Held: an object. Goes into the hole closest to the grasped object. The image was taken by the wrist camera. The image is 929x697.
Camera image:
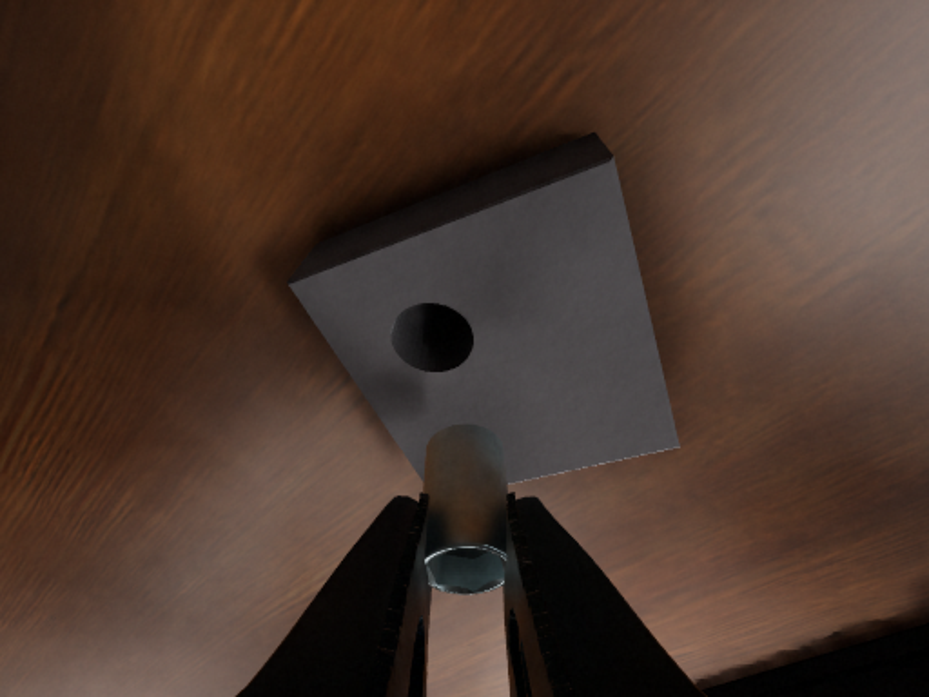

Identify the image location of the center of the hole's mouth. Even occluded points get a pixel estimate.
(432, 339)
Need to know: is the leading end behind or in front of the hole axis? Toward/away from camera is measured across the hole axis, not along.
Behind
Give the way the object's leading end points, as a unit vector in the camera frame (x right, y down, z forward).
[-0.01, -0.59, 0.81]
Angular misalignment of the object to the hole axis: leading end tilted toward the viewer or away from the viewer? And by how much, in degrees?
0.4 degrees toward
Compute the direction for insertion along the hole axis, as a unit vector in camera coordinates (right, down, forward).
[0.06, -0.58, 0.82]
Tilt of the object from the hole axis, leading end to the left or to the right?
Left
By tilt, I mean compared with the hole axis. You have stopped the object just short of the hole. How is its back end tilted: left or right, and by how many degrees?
Right, 4.1°
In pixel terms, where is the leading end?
(464, 449)
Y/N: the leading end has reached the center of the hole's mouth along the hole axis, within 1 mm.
No
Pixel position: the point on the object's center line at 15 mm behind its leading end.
(466, 533)
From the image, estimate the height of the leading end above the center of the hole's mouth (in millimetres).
16.4
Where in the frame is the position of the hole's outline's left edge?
(390, 333)
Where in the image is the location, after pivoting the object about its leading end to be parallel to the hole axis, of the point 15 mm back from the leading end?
(458, 532)
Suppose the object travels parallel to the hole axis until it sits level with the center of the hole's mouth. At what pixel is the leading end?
(469, 384)
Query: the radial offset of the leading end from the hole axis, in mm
12.1
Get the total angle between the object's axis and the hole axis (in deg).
4.2
